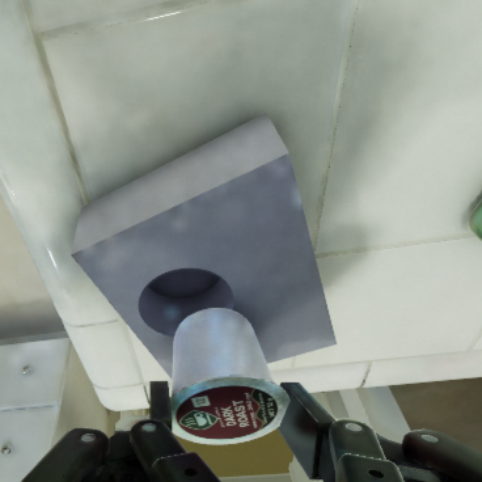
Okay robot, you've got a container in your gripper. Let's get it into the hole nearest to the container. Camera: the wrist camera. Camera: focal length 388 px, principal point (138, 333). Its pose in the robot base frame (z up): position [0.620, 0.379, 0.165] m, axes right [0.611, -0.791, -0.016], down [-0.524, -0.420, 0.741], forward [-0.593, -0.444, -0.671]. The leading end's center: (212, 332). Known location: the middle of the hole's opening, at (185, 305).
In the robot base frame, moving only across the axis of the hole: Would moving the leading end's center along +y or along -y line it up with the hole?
+y
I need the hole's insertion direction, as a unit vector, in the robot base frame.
[0.00, 0.00, -1.00]
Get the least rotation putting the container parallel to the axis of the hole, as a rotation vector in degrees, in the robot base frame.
[0, -1, 0]
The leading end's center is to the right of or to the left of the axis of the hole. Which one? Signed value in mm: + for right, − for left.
10.7
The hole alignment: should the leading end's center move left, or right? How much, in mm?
10.7 mm left
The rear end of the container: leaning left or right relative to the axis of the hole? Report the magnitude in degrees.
1° right
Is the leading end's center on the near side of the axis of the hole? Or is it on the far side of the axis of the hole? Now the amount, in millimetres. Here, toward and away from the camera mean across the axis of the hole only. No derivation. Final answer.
19.7 mm to the far side
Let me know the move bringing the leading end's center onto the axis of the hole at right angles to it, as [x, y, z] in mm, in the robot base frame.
[4.9, 21.9, 0.0]
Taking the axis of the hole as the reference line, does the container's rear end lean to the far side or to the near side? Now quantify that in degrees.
1° to the near side
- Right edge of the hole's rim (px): (233, 299)
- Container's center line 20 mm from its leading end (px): (217, 364)
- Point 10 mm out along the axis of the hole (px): (187, 321)
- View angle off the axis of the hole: 44°
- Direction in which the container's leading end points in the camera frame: [0.01, -0.73, 0.69]
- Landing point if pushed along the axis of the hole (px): (212, 331)
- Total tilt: 1°
